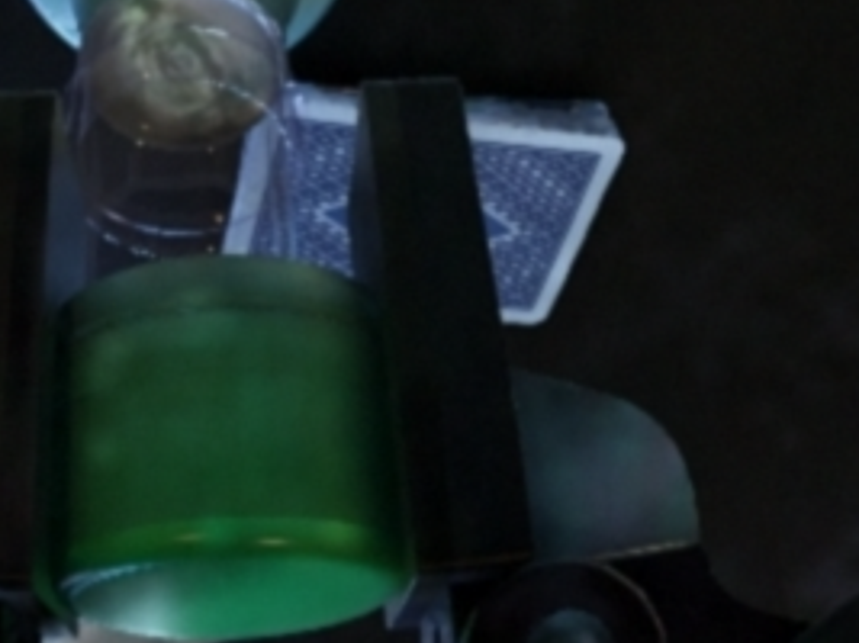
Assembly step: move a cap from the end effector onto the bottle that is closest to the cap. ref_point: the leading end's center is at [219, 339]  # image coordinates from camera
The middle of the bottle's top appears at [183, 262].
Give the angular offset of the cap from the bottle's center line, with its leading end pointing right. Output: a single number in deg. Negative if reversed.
0
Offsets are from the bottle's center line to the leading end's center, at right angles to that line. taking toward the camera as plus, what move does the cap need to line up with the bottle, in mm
-5.2 mm
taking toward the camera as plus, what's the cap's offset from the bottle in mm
+5.2 mm
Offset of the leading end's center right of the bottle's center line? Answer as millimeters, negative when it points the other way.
2.8
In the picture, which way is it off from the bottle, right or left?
right
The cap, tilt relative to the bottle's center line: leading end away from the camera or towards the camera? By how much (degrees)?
towards, 17°
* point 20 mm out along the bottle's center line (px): [184, 438]
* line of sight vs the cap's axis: 62°
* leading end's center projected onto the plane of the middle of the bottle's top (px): [215, 216]
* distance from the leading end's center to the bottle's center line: 5.9 mm
